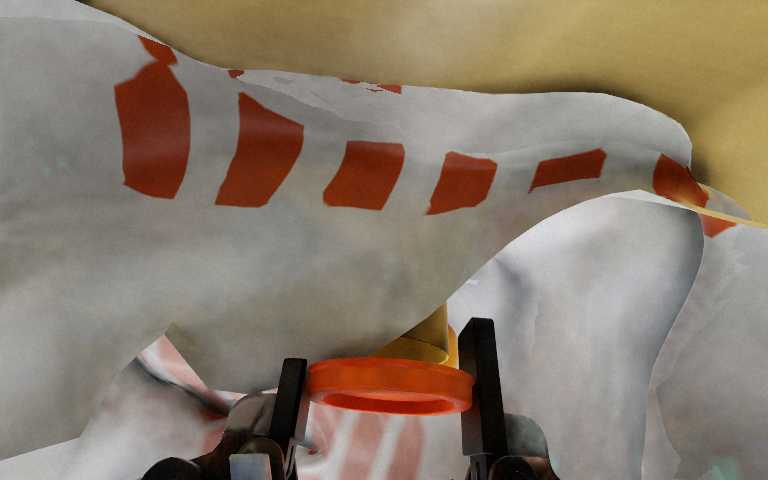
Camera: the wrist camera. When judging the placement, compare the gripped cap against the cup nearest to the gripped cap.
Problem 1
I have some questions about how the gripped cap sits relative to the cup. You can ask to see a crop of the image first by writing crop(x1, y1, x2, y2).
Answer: crop(260, 150, 590, 480)
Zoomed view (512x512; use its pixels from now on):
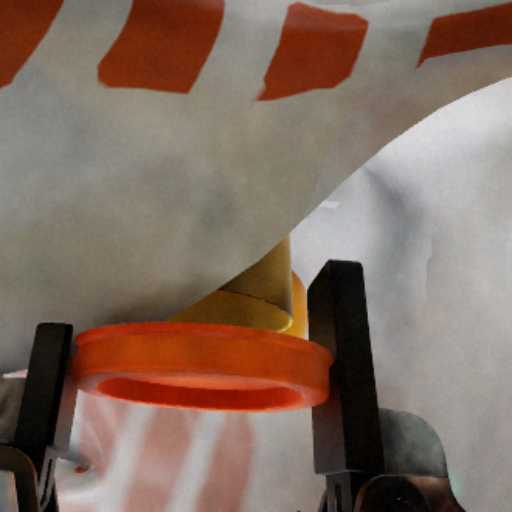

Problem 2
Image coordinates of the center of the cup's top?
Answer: (197, 314)

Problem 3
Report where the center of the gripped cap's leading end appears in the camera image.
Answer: (201, 353)

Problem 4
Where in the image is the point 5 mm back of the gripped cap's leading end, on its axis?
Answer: (200, 379)

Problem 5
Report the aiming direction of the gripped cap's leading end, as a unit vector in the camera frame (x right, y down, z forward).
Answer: [0.04, -0.85, 0.53]

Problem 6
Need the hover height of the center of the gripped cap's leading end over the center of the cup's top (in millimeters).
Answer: 12.3 mm

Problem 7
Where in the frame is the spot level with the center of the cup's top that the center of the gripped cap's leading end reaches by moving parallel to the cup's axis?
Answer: (206, 293)

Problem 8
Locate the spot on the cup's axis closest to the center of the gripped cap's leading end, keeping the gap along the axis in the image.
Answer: (191, 368)

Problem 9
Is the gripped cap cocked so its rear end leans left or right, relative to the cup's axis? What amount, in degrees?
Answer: right, 4°

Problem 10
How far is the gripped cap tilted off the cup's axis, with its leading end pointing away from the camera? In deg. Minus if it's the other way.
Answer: 0

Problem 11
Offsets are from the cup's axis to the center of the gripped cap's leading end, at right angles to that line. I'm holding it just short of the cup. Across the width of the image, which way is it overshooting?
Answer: To the right.

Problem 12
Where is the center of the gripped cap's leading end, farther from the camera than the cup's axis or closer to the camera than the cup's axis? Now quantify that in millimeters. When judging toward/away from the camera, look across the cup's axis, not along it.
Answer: closer, 17.7 mm
